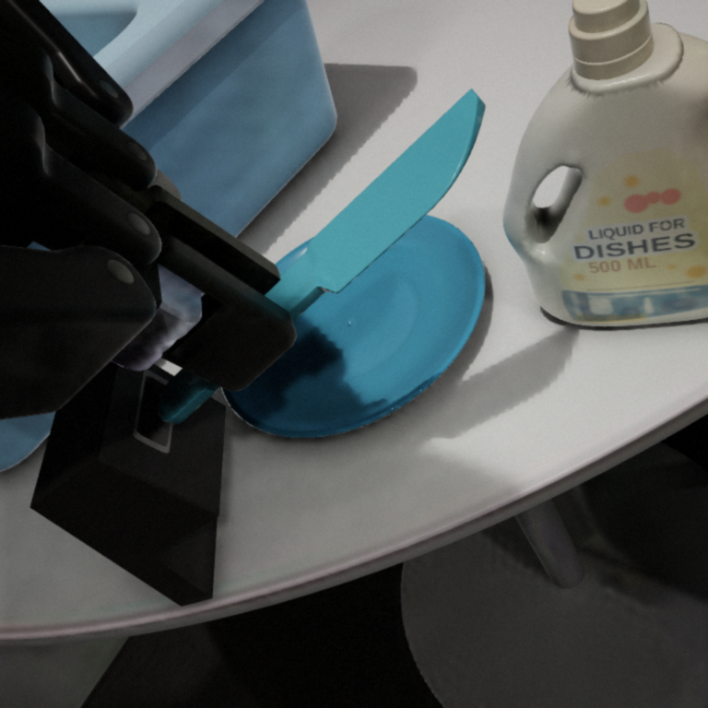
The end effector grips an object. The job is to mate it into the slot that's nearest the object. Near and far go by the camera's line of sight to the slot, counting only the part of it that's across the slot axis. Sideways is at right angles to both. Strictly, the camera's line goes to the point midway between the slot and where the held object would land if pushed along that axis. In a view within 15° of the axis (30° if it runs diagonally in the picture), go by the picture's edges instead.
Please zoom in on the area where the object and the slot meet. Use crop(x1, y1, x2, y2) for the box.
crop(80, 360, 220, 500)
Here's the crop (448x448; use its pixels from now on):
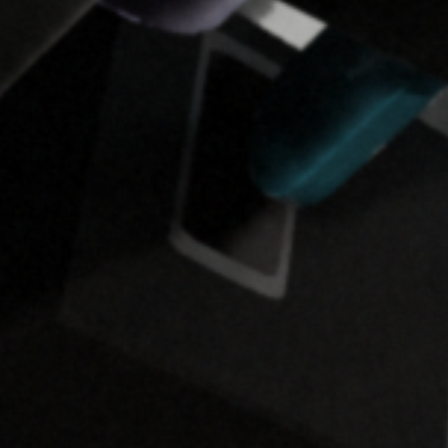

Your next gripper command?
Swing the object's tail end 6° down in the image and 8° towards the camera, pivoting on its leading end. Turn it 5° clockwise, as seen from its tail end. Then guide it straight in.

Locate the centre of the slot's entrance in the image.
[243, 160]

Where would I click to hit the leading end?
[261, 171]

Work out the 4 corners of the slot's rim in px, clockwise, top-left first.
[211, 43], [301, 95], [277, 282], [179, 232]

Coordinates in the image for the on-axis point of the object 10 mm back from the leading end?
[344, 93]

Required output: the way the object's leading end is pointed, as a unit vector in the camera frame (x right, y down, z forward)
[-0.72, 0.61, 0.32]

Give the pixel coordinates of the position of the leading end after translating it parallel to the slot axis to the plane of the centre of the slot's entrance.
[249, 180]
